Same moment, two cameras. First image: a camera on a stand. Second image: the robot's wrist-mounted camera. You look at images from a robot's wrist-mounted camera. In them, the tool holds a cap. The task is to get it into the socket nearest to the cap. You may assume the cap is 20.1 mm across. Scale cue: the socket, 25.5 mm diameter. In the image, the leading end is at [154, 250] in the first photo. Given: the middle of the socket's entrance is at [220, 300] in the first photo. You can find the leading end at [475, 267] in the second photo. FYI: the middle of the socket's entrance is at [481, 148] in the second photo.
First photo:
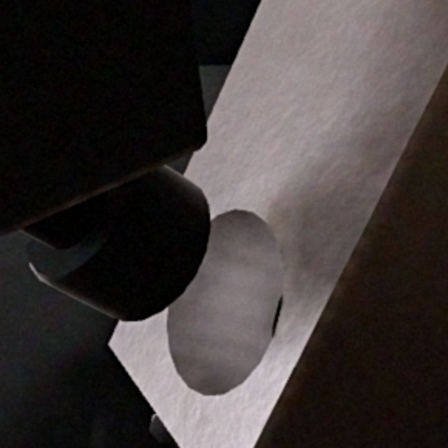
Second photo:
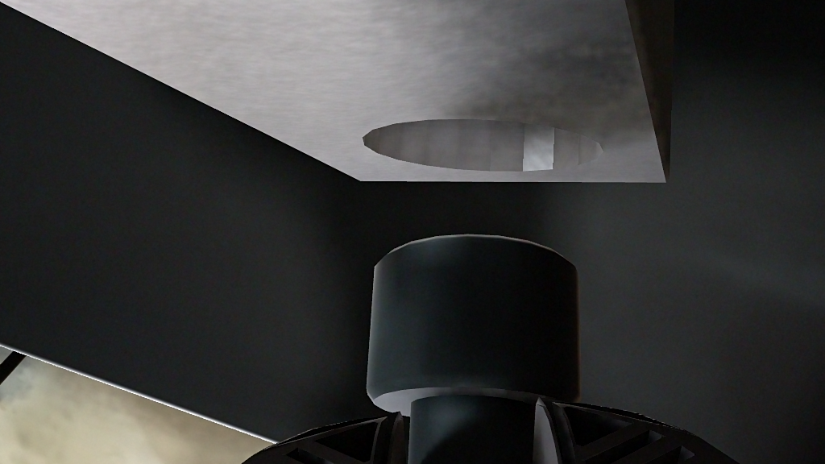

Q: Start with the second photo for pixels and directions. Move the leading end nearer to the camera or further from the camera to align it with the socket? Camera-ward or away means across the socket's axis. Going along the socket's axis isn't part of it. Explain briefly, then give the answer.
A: The second photo: leading end at [475, 267], socket at [481, 148]
The first photo: leading end at [154, 250], socket at [220, 300]
Let g be the gap along the axis, d the offset away from the second photo's camera, and s the offset to the right in the second photo
s ≈ 0.1 mm
In the second photo it looks 11.9 mm out along the axis: 0.98 g + 0.21 d = 11.9
In the first photo it looks -4.1 mm across the axis (down is positive): 0.83 d + 0.56 s = -4.1
Solving: g = 13.2 mm, d = -5.0 mm
So: further
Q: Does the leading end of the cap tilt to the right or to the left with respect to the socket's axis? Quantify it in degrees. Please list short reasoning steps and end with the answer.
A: Leading end at [475, 267]
10 mm back along its center line: [473, 365]
If it were straight, that would be at [470, 367]
The difference has a component of 2.8 px to the right
At about 10.27 px/mm, that's 2.8 / 10.27 = 0.3 mm
Its tail end leans asin(0.3 / 10) = 2° that way, so its leading end points to the left
So: 2° left
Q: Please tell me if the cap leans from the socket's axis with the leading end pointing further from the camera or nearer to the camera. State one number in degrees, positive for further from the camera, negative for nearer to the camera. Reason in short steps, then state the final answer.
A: If it were straight, the cap would be seen about 85° from end-on
It's seen about 71° from end-on
Its tail end leans 85 - 71 = 14° nearer to the camera, so its leading end points further from the camera
So: 14
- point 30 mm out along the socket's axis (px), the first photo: [22, 249]
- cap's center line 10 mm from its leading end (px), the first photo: [98, 219]
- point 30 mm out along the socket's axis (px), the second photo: [466, 432]
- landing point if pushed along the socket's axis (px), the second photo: [482, 138]
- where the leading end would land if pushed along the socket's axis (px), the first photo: [240, 273]
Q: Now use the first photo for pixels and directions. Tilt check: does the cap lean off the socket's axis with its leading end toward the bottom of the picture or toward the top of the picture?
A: down
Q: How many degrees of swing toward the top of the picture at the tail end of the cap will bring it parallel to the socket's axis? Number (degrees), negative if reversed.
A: -11
